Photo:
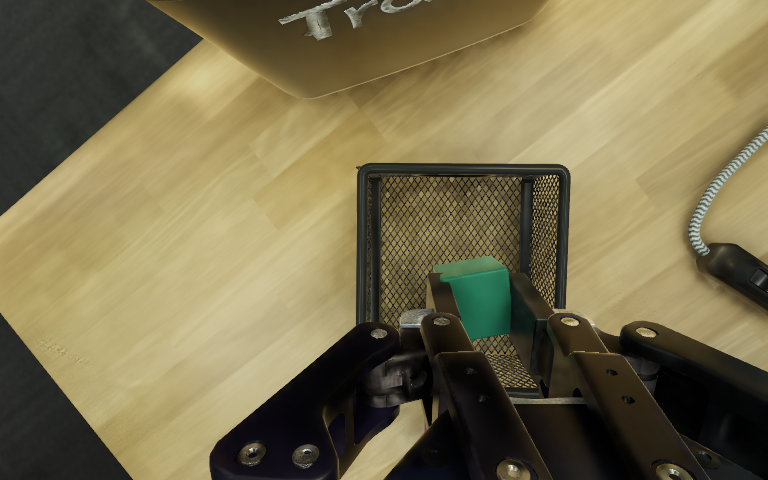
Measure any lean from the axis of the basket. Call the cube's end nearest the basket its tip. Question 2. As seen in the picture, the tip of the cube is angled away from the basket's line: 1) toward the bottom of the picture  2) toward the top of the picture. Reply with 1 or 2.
2
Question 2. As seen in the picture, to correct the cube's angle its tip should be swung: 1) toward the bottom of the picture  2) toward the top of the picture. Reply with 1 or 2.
1
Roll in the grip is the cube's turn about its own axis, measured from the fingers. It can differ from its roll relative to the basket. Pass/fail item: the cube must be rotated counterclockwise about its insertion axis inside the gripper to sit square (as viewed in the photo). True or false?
False
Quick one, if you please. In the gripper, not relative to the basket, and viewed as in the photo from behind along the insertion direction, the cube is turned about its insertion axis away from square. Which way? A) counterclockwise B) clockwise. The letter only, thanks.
A
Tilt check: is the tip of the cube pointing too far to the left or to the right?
left
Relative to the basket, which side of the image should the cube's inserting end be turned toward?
Right
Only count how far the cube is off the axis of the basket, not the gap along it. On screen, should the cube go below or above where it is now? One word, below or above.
below
